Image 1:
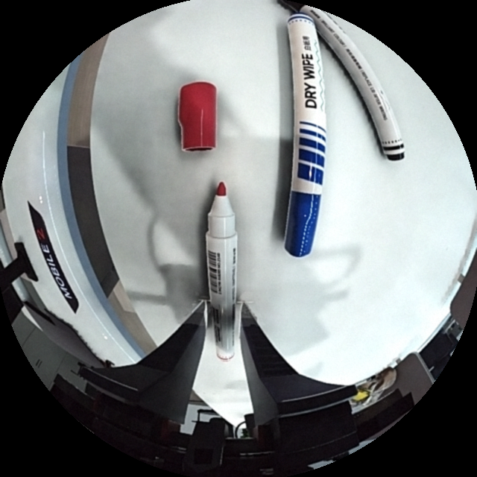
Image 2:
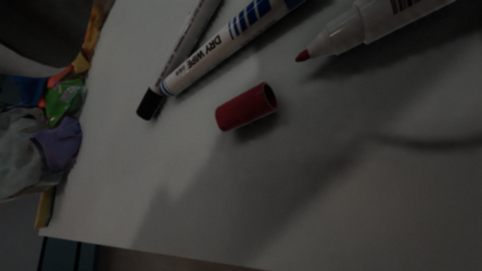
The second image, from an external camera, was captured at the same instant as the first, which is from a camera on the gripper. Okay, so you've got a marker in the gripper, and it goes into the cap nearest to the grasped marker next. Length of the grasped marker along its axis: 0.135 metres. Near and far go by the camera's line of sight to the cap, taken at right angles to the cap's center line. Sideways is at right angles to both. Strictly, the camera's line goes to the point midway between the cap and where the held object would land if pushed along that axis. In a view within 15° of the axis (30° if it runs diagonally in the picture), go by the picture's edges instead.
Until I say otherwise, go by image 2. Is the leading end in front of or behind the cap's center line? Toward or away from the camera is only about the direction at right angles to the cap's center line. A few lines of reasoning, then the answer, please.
Image 2: leading end at (295, 60), cap at (270, 96)
Image 1: leading end at (221, 181), cap at (199, 149)
Let g be the gap along the axis, d the offset away from image 2's camera, and s the offset downward in image 2
s ≈ -8.8 mm
In image 2 it looks 15.6 mm out along the axis: 0.95 g + 0.32 d + 0.02 s = 15.6
In image 1 it looks 9.4 mm across the axis (right is positive): 0.72 d - 0.69 s = 9.4
Solving: g = 15.0 mm, d = 4.6 mm
So: Behind
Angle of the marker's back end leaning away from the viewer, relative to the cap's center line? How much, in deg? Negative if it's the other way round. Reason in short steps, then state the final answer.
If it were straight, the marker would be seen about 83° from end-on
It's seen about 80° from end-on
Its back end leans 83 - 80 = 3° toward the viewer, so its leading end points away from the viewer
So: -3
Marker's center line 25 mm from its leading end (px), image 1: (221, 235)
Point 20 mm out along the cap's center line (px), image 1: (200, 193)
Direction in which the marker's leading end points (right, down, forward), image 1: [0.03, -0.93, -0.37]
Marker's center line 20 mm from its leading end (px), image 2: (348, 30)
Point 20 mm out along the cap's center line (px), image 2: (314, 75)
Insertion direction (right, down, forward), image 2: [-0.78, 0.29, 0.55]
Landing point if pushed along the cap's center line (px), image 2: (265, 77)
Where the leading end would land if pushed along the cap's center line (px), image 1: (221, 147)
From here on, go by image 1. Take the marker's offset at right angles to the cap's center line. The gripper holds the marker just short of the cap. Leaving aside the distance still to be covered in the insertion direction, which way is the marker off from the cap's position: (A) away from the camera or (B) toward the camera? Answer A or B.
B
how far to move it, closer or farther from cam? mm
farther, 2.6 mm
